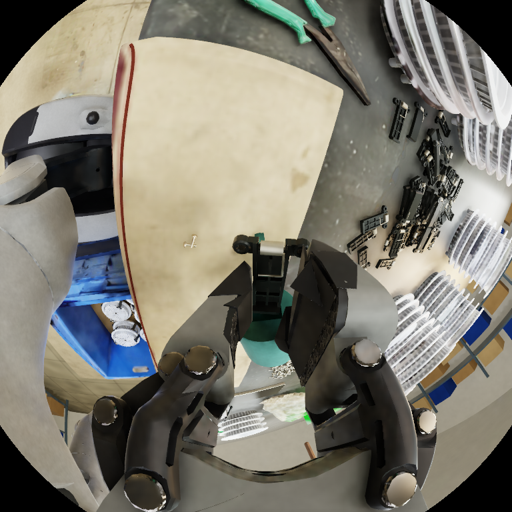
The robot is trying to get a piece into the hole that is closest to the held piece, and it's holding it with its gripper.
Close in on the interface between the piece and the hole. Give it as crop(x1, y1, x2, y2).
crop(220, 200, 360, 340)
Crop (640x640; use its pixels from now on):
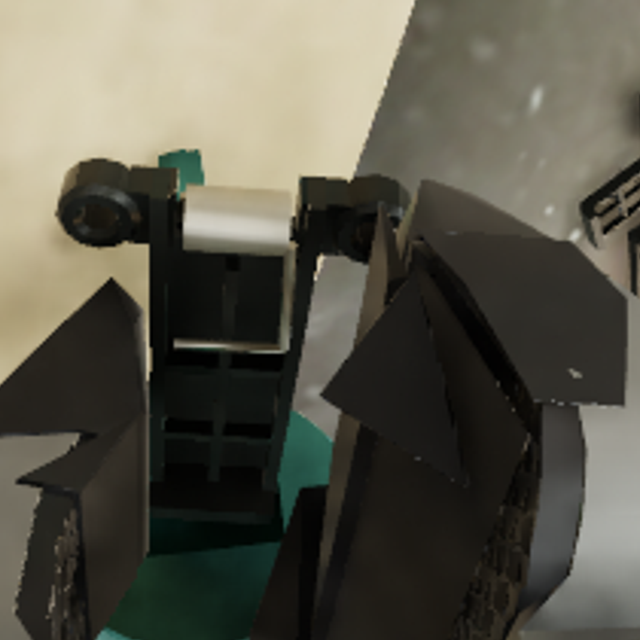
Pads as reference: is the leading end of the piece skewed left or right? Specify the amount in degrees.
Left, 1°
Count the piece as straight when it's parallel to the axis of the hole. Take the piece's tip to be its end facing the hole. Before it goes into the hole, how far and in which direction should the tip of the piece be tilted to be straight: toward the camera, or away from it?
6° toward the camera
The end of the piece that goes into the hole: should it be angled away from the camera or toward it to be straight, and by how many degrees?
Toward the camera, 6°
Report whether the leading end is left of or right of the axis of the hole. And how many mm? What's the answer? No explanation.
Right, 1.8 mm
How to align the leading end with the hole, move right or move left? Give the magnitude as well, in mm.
Left, 1.8 mm
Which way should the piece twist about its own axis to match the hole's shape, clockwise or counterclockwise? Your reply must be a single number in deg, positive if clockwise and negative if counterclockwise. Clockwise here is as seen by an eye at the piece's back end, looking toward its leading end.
-6
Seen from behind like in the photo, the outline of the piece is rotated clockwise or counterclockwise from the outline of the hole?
clockwise
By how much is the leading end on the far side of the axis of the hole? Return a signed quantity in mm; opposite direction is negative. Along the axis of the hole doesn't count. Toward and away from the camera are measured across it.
-1.1
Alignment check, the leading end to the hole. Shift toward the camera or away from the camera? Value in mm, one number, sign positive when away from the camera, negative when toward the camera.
+1.1
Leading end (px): (211, 496)
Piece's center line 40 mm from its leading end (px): (232, 266)
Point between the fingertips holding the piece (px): (222, 356)
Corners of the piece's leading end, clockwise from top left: (152, 469), (273, 476), (272, 524), (148, 517)
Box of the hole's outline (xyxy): [118, 460, 285, 559]
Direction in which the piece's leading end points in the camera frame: [-0.01, 0.70, 0.71]
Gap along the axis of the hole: 3.7 mm
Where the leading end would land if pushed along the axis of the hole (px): (215, 513)
